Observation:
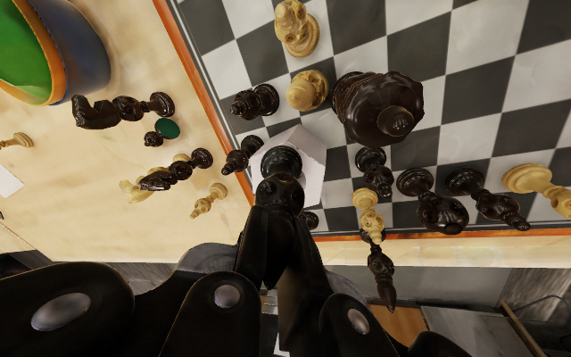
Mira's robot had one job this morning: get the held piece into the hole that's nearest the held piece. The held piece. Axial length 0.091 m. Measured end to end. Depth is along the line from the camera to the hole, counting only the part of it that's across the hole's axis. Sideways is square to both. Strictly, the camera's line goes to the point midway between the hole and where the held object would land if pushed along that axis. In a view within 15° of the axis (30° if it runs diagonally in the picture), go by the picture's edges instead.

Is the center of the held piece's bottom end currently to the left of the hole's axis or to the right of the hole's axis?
Left
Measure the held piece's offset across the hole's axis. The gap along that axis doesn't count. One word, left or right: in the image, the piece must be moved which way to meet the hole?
right
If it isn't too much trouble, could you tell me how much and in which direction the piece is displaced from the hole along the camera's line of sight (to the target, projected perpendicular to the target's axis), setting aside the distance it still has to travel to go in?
15.5 mm toward the camera
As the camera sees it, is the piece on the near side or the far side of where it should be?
the near side
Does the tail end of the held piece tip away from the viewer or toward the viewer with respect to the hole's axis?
Toward
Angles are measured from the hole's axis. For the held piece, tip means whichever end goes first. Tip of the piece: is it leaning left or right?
Left.
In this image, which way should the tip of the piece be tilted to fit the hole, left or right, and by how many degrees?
Right, 10.2 degrees
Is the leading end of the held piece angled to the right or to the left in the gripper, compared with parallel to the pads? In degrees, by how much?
Right, 0.8°
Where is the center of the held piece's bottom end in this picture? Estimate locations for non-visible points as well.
(281, 164)
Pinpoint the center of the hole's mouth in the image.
(285, 181)
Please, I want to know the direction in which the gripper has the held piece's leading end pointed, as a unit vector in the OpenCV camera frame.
[0.01, -0.47, 0.89]
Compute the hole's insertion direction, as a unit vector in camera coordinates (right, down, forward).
[0.22, -0.49, 0.84]
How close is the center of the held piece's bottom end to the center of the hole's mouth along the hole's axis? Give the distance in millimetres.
4.9 mm
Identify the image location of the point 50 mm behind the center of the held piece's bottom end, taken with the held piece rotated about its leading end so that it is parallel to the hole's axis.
(258, 205)
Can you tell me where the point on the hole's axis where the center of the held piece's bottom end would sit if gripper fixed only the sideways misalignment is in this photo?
(284, 184)
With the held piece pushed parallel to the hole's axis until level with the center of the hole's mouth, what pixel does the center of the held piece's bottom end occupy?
(283, 162)
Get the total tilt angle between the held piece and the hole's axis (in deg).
12.4°
